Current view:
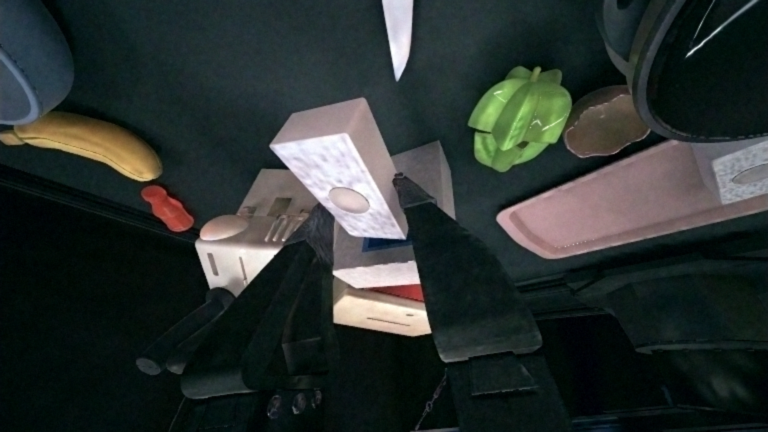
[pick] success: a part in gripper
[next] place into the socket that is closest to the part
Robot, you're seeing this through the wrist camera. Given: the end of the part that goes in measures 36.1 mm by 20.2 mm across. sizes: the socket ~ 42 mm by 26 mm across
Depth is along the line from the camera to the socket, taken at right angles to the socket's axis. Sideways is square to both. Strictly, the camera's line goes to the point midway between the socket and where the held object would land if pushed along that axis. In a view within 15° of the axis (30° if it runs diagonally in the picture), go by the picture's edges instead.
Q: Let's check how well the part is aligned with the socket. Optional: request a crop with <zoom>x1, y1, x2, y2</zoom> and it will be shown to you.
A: <zoom>210, 70, 460, 320</zoom>
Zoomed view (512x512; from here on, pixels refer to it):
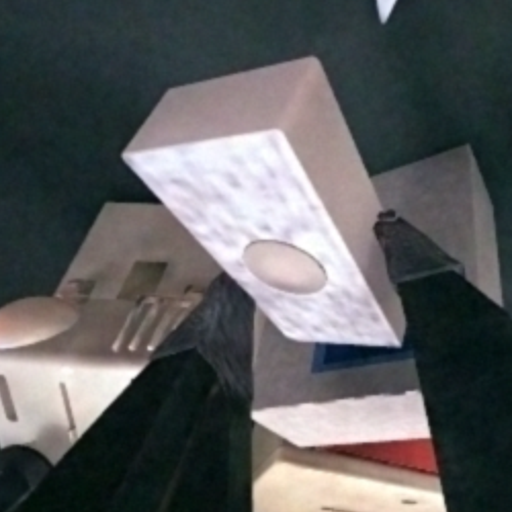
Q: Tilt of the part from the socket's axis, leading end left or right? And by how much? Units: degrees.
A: left, 6 deg
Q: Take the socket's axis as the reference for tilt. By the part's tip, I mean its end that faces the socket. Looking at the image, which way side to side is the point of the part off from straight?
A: Left
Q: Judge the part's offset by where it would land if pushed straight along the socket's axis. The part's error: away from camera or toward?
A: Toward the camera.
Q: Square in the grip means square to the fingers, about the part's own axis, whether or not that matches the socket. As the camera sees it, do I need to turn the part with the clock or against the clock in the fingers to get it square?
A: against
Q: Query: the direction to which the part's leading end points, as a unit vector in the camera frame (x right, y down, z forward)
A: [0.34, 0.55, 0.76]
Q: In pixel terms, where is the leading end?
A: [351, 314]
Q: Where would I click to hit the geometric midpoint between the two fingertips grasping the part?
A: [309, 251]
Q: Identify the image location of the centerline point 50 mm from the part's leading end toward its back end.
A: [271, 191]
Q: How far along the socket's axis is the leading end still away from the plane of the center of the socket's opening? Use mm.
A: 21.3 mm
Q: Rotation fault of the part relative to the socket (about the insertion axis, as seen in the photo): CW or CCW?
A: CW
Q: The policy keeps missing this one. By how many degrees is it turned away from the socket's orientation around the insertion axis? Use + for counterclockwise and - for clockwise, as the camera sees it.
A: -9°
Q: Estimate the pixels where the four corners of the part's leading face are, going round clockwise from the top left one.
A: [308, 286], [416, 286], [402, 348], [289, 340]
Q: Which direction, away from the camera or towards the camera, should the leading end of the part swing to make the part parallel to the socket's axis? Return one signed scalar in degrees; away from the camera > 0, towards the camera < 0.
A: -5
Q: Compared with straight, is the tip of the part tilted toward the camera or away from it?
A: The tip is tilted 5° away from the camera.
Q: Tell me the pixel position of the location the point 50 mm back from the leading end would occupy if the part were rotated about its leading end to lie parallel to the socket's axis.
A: [246, 197]
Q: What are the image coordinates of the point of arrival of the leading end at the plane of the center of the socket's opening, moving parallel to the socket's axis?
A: [381, 348]
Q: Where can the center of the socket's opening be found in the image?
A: [380, 322]
